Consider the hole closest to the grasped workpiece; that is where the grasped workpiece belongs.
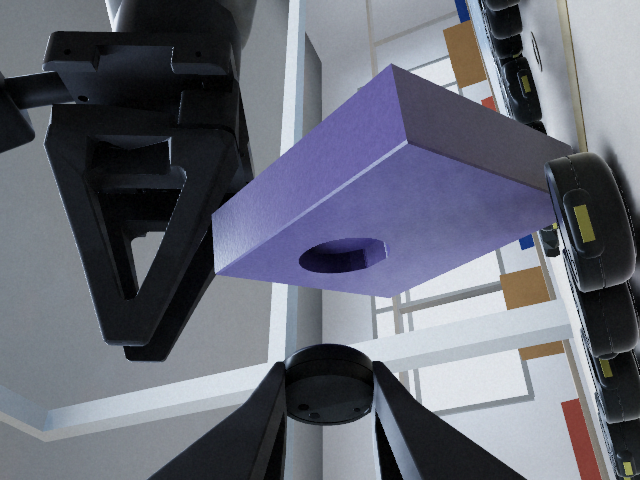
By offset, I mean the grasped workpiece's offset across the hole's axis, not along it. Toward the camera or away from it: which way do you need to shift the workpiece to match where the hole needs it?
Away
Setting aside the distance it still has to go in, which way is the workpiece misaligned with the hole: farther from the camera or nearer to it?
Nearer
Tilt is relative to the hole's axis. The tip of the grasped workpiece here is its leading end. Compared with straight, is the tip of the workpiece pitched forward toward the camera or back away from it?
The tip is pitched back away from the camera.
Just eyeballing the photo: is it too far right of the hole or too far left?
It's too far left.
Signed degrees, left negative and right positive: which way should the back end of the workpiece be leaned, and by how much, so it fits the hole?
+4°
